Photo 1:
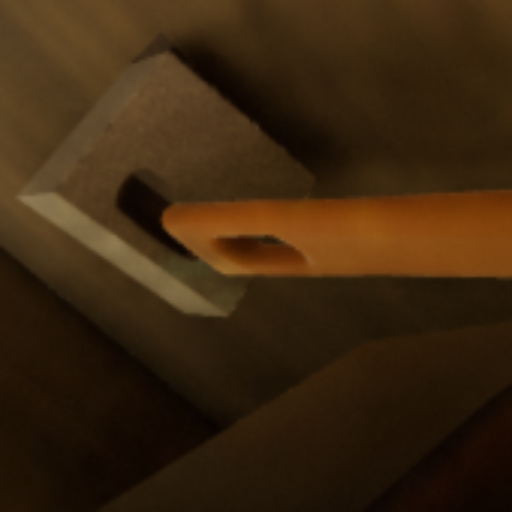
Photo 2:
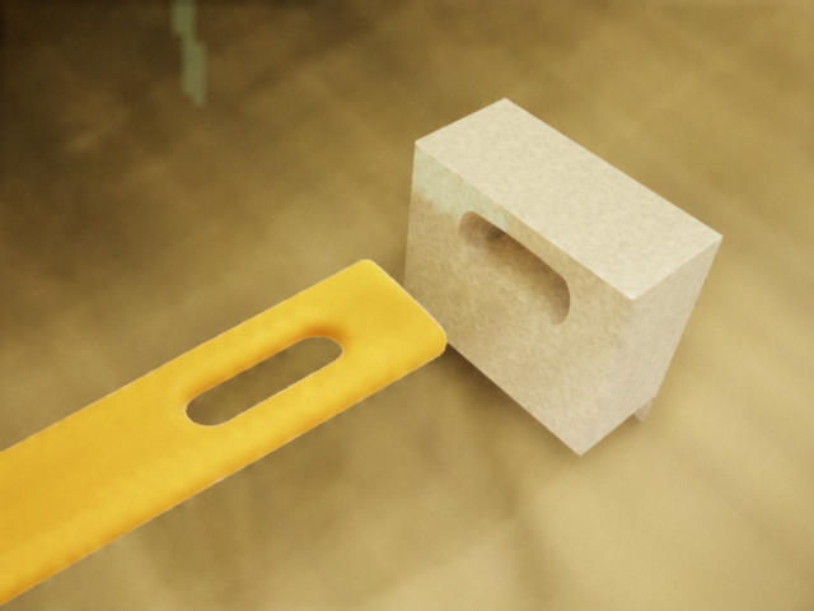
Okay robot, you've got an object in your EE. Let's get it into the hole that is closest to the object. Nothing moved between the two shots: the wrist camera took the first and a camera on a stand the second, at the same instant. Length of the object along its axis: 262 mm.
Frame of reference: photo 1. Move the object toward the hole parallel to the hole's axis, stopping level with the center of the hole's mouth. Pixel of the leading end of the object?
(148, 242)

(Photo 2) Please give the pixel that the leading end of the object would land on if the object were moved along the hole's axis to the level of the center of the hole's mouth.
(519, 234)

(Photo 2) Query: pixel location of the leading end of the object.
(409, 300)

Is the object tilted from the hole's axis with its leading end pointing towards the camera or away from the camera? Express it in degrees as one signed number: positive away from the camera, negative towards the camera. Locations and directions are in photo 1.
-4

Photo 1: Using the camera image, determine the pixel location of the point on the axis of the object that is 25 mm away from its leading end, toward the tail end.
(259, 241)

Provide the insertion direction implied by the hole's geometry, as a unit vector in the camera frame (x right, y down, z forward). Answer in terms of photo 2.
[0.75, -0.45, 0.49]

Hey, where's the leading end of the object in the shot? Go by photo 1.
(197, 240)

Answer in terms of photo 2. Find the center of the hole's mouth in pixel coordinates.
(511, 266)

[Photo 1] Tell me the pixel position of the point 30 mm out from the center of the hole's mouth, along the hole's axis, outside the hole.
(226, 212)

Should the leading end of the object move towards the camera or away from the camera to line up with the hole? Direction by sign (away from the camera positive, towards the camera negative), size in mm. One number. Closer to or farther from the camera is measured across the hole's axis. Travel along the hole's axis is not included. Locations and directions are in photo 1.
5.0

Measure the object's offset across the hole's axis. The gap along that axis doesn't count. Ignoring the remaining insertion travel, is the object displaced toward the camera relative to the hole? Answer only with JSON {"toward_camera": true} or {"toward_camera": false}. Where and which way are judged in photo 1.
{"toward_camera": true}

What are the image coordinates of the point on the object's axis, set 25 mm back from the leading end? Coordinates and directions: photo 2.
(280, 369)

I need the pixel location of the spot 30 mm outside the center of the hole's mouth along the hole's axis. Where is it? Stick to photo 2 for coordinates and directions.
(389, 341)

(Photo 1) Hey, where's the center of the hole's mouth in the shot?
(168, 216)

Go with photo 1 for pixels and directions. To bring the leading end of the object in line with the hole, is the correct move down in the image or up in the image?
up

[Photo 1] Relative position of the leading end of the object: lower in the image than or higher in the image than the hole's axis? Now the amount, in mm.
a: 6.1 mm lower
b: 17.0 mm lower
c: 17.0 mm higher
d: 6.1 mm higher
a

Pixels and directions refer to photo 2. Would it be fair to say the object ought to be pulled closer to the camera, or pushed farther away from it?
pushed

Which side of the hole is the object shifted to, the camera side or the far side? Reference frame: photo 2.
The camera side, 6.7 mm.
